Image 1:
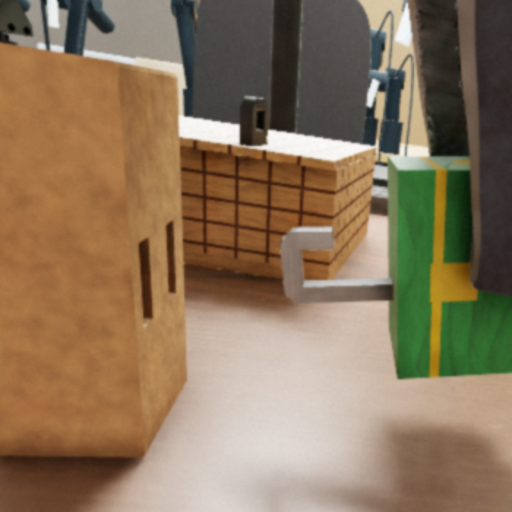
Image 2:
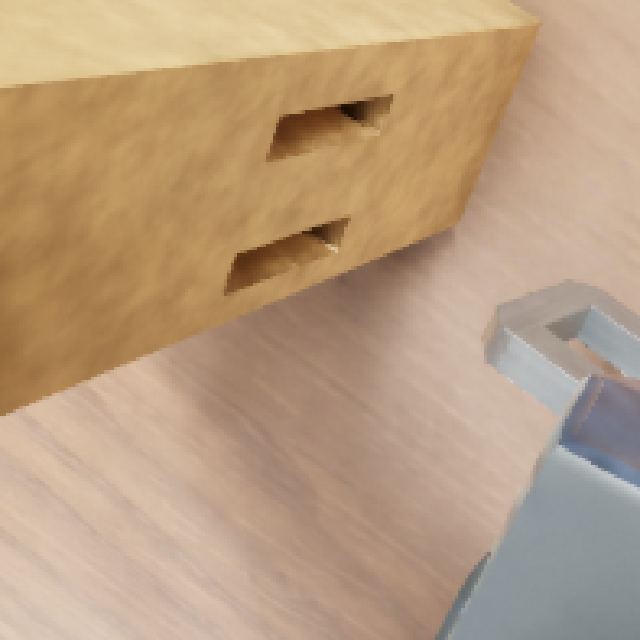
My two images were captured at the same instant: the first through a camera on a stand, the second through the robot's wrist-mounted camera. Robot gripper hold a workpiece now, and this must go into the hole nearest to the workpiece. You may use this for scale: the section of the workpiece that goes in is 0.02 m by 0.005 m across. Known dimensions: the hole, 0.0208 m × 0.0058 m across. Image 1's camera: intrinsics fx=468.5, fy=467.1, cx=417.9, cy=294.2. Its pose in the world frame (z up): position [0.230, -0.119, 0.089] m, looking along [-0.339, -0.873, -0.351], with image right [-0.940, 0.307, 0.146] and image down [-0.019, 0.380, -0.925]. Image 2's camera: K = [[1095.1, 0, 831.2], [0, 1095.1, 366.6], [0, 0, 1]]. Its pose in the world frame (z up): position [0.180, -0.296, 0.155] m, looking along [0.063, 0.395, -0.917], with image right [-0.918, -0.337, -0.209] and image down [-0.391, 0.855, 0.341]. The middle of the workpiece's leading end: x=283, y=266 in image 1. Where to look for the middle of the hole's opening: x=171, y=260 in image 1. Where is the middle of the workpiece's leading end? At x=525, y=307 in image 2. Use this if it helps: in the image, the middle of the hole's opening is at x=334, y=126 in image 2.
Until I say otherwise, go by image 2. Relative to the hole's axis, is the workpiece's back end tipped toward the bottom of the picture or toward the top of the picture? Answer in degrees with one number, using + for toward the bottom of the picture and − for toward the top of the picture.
4.4
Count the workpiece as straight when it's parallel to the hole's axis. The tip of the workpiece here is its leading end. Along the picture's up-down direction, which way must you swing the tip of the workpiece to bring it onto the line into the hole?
Downward
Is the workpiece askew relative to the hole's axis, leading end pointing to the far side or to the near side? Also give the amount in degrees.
Far side, 6.0 degrees
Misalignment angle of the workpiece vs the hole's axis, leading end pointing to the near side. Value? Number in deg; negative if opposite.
-6.0
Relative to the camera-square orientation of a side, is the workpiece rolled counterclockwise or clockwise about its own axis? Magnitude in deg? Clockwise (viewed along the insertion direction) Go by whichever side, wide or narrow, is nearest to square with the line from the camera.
Counterclockwise, 30.6 degrees
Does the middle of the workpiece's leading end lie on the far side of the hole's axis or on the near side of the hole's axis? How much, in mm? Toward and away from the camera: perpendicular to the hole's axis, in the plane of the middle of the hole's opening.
0 mm
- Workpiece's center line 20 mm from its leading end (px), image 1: x=359, y=264
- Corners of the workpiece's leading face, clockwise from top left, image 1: x=281, y=232, x=287, y=292, x=284, y=299, x=278, y=237
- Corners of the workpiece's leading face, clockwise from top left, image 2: x=488, y=306, x=574, y=275, x=558, y=308, x=471, y=343
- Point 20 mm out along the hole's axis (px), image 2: x=485, y=219
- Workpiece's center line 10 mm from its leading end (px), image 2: x=595, y=358
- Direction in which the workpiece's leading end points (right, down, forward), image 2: [-0.81, -0.58, 0.11]
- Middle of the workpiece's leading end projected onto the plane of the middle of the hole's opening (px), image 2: x=304, y=170
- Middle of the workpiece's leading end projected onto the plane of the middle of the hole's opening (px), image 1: x=163, y=255
